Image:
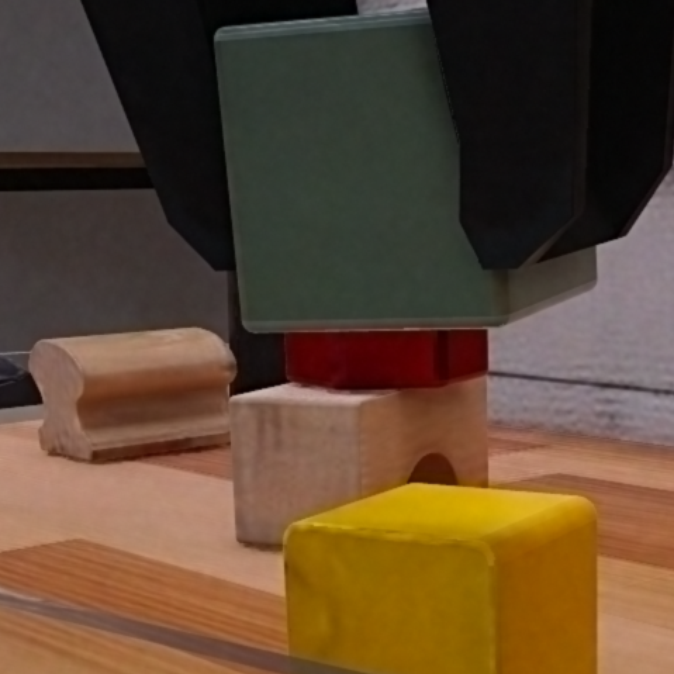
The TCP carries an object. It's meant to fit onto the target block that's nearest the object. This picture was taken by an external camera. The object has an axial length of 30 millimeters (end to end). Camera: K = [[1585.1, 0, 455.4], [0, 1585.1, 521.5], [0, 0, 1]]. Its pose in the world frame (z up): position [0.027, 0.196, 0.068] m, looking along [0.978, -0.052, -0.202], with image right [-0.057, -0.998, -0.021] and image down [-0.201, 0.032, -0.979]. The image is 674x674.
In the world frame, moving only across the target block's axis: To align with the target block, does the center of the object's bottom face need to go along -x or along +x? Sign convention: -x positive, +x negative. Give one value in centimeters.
-2.1
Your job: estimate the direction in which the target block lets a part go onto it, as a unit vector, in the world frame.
[0.00, 0.00, -1.00]
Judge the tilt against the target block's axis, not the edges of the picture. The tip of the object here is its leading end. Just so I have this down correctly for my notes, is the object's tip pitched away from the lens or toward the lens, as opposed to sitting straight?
Away
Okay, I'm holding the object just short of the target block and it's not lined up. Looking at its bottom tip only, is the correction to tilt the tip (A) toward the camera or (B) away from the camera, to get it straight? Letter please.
A
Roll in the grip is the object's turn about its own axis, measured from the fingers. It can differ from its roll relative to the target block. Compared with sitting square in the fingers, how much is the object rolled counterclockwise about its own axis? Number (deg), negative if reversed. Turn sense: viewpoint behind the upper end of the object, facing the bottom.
8.6
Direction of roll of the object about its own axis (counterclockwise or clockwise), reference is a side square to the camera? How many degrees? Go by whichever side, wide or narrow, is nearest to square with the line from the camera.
24.4° clockwise
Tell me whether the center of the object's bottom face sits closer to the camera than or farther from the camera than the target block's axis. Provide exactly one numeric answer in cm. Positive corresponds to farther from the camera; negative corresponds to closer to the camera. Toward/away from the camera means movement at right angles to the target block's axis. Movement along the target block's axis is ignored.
-2.1
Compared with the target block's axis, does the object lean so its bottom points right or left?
Right
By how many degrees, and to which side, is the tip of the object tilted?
2.3° to the right
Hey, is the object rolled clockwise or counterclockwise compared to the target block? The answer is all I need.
Counterclockwise
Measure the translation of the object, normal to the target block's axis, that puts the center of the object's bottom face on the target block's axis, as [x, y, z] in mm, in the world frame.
[21.4, -2.2, 0.0]
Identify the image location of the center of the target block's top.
(443, 507)
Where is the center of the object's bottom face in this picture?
(427, 313)
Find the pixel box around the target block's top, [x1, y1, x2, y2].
[281, 480, 596, 541]
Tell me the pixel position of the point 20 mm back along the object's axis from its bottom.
(414, 121)
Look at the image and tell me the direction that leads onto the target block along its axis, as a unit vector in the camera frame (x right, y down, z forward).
[0.02, 0.98, 0.20]
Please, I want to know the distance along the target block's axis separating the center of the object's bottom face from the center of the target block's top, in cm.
2.5
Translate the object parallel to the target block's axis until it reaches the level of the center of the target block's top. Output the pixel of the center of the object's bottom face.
(433, 545)
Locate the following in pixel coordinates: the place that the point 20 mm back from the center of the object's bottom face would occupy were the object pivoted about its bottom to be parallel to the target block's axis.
(422, 121)
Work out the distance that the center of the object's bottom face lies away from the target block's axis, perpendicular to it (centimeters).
2.1
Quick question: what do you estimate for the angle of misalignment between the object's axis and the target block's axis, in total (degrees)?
4.0
